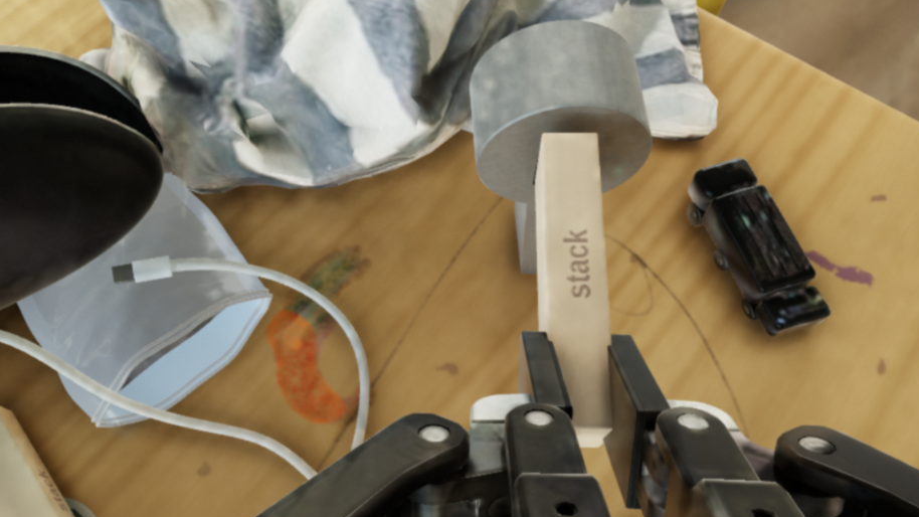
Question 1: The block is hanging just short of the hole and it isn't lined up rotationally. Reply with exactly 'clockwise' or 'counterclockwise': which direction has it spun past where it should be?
counterclockwise
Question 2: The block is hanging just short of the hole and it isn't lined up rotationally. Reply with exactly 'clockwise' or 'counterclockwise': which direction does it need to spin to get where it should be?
clockwise
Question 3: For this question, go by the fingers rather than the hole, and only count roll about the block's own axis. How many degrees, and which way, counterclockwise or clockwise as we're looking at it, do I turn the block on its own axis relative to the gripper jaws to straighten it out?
2 degrees clockwise
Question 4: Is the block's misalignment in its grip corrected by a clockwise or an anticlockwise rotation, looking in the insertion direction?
Clockwise
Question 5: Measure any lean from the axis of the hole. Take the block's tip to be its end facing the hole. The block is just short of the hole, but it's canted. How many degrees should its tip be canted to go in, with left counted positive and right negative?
+5°
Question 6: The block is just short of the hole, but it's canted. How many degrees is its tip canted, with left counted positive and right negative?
-5°
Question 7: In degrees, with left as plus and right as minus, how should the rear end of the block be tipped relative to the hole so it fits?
-5°
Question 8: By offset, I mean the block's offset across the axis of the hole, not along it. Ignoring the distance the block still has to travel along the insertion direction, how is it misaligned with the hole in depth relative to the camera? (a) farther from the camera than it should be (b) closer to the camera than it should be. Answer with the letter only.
b
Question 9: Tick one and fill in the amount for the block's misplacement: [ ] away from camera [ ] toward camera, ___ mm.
Toward camera, 12 mm
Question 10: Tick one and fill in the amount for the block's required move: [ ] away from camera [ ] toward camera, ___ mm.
Away from camera, 12 mm
